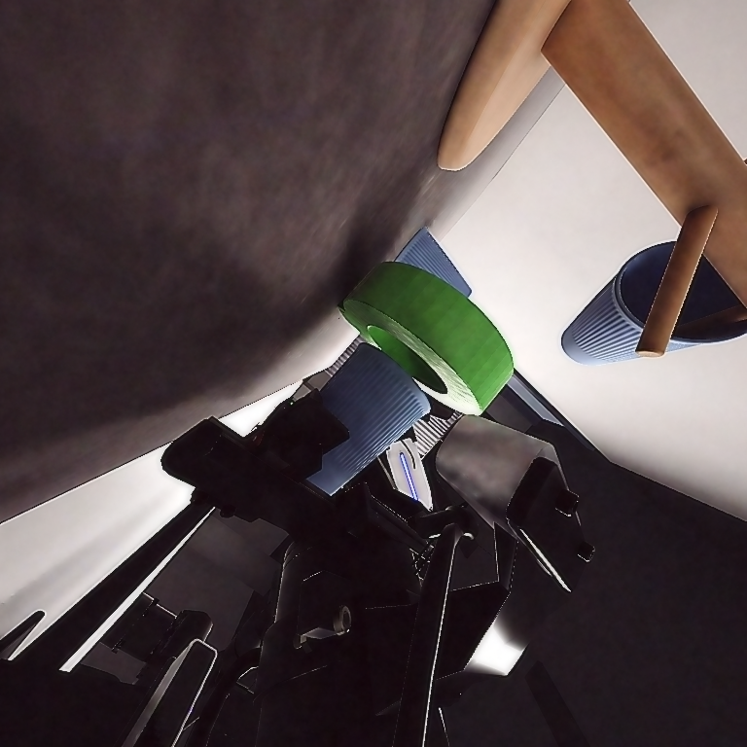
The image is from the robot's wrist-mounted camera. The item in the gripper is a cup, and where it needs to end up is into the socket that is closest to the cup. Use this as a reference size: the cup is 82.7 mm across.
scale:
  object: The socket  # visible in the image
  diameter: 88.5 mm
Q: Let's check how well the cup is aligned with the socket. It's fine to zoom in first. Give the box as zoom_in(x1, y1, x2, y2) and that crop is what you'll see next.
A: zoom_in(320, 300, 470, 450)
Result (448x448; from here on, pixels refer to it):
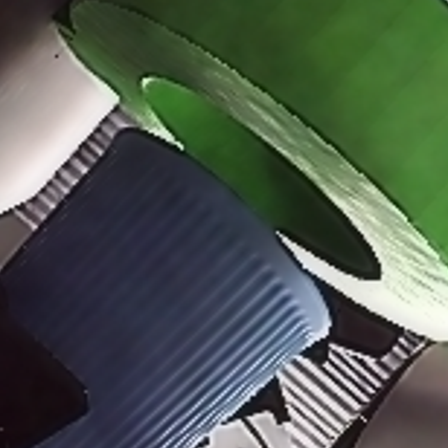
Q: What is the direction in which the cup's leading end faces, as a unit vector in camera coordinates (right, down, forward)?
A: [0.70, -0.68, 0.21]
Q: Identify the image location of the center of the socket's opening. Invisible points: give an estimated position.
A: [255, 183]
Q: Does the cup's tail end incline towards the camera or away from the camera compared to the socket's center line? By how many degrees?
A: 9° towards
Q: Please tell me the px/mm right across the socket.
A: 3.4
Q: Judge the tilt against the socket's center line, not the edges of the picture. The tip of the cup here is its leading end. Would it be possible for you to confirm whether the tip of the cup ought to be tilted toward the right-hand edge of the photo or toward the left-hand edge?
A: It ought to be tilted toward the left-hand edge.
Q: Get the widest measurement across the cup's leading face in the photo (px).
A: 291
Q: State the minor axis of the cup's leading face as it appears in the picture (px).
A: 75
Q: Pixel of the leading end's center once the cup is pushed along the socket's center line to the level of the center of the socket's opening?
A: [259, 185]
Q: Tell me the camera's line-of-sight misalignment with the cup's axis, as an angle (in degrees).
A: 75
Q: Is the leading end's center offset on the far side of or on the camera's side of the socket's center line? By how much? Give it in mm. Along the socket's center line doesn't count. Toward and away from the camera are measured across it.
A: Unclear from this view: probably between 6.0 mm to the camera's side and 12.0 mm to the far side. A closer look or another angle would help.
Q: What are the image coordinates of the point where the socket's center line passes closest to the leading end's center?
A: [213, 231]
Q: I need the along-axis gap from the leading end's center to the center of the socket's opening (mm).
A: 18.8
